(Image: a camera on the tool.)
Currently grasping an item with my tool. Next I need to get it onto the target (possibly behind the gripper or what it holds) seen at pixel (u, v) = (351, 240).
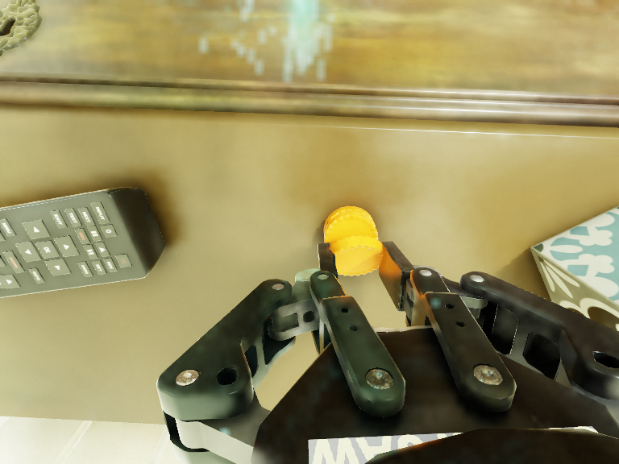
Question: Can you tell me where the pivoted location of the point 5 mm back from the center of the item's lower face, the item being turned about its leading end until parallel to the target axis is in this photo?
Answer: (355, 256)
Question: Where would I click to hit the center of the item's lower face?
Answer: (354, 252)
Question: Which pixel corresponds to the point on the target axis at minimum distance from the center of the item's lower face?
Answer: (352, 247)
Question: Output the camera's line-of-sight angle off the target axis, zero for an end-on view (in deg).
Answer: 26
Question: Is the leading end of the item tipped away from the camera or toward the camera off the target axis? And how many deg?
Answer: 29° toward
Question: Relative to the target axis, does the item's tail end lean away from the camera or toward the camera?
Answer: away
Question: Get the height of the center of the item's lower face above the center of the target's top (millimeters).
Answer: 10
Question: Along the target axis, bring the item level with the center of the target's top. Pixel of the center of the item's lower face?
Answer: (353, 244)
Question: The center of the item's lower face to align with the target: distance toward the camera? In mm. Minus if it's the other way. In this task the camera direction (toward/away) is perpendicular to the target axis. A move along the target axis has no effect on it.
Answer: 3
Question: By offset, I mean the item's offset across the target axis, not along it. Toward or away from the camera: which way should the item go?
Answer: Toward the camera
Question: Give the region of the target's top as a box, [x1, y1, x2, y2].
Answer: [324, 215, 378, 263]
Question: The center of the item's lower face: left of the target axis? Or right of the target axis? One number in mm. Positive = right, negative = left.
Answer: 0
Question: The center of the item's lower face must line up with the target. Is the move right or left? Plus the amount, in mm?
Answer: 0 mm
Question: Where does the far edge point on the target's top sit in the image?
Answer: (356, 263)
